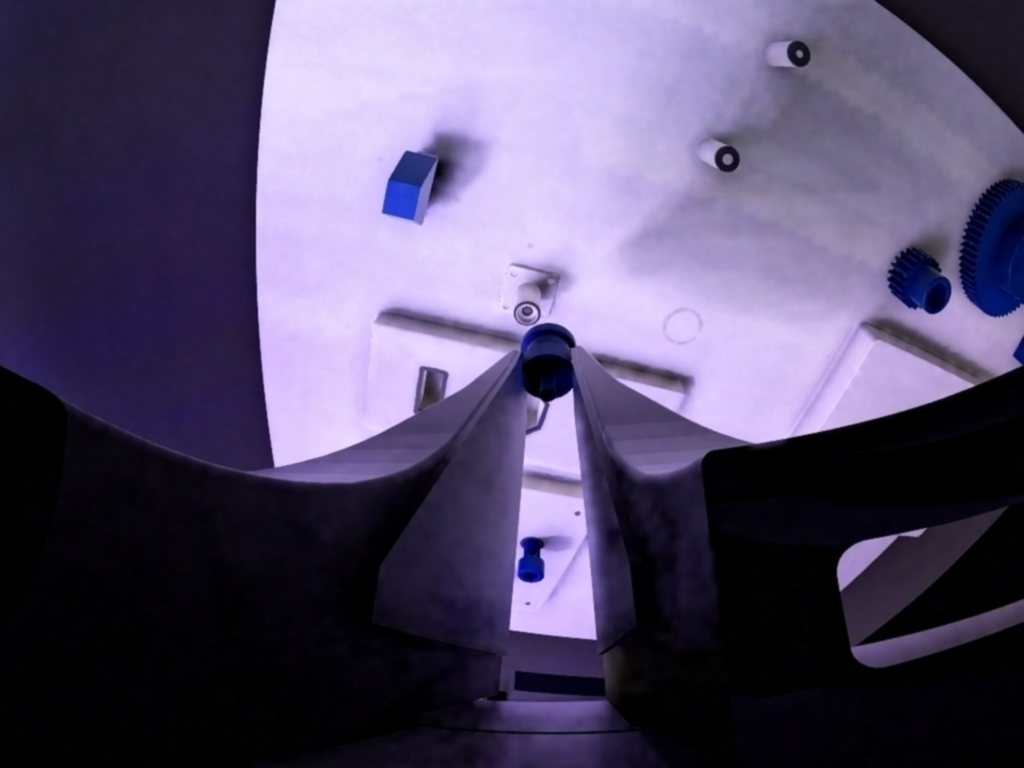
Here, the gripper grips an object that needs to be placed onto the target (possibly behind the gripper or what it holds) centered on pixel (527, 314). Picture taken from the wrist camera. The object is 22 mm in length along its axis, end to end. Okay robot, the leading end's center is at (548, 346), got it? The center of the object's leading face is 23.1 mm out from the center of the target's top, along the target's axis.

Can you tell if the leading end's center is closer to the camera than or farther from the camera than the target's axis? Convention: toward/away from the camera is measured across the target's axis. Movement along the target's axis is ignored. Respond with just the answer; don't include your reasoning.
closer

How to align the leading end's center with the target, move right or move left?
left
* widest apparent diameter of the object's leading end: 55 px
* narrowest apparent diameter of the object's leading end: 46 px
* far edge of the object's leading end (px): (547, 368)
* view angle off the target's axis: 27°
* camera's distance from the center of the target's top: 14.9 cm
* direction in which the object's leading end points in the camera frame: [0.06, -0.59, 0.80]
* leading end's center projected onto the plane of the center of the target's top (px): (547, 307)
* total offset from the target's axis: 6.8 mm
